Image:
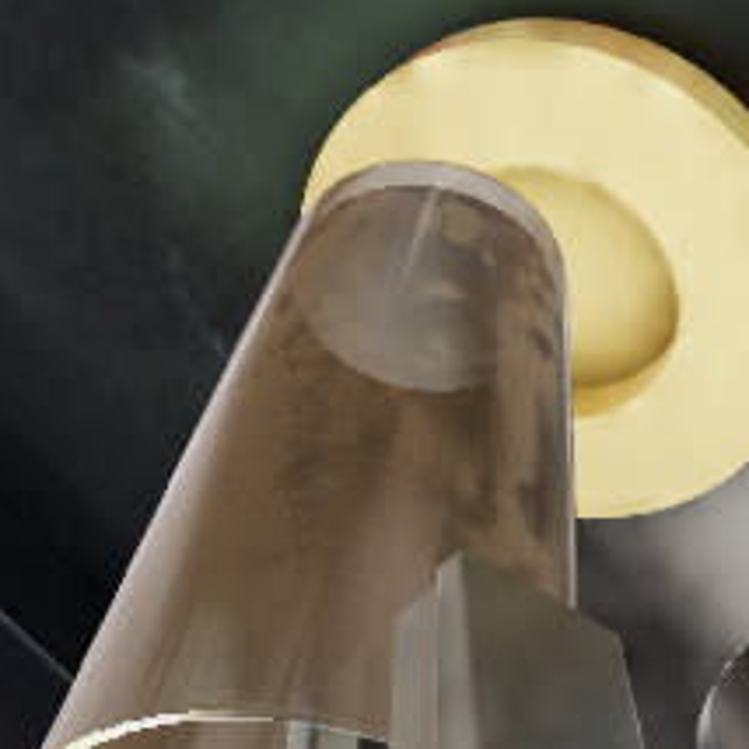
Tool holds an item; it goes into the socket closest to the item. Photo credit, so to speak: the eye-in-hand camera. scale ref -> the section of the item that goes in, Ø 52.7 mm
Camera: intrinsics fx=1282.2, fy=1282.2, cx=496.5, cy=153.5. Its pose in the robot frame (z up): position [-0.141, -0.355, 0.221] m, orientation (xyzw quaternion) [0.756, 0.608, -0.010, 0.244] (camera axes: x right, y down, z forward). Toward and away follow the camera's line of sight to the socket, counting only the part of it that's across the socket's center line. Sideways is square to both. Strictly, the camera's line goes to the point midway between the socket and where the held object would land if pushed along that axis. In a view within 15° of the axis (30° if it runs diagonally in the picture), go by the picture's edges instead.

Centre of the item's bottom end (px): (429, 269)
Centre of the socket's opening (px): (538, 296)
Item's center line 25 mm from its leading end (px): (410, 361)
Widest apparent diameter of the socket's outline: 285 px
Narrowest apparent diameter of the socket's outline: 240 px
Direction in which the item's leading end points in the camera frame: [0.09, -0.55, 0.83]
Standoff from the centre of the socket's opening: 8.6 mm
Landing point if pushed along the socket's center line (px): (445, 249)
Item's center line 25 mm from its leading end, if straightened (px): (376, 334)
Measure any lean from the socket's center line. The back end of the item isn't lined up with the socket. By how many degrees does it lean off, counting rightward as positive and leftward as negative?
+17.0°
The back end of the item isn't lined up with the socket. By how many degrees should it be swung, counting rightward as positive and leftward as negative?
-17.0°
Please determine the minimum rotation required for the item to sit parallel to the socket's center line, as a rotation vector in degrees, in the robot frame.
[9, -15, 0]
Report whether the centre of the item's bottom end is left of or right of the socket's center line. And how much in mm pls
19.5 mm left
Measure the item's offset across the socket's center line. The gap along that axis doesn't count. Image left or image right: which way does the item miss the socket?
Image left
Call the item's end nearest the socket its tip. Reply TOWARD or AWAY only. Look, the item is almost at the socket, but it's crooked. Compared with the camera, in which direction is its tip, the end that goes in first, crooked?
TOWARD
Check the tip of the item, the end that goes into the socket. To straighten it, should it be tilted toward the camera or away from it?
Away from it
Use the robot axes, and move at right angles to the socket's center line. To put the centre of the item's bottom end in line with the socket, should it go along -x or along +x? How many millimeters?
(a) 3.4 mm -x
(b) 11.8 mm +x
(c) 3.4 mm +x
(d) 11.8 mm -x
b
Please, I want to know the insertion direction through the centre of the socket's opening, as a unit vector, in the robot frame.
[0.00, 0.00, -1.00]
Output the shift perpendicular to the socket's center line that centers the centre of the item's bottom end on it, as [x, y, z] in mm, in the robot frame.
[11.8, 16.0, 0.0]
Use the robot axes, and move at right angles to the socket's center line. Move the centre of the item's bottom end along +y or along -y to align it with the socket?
+y
